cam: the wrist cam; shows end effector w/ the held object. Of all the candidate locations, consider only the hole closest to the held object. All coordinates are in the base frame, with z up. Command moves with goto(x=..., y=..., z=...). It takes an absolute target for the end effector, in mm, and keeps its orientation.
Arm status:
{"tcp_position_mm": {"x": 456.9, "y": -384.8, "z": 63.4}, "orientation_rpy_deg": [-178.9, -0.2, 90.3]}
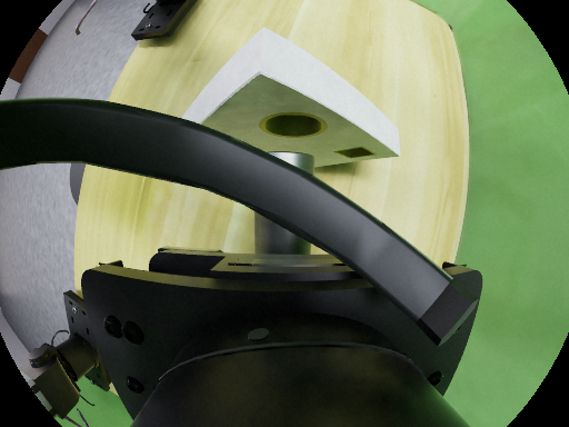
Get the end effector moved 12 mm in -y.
goto(x=456.9, y=-396.8, z=63.4)
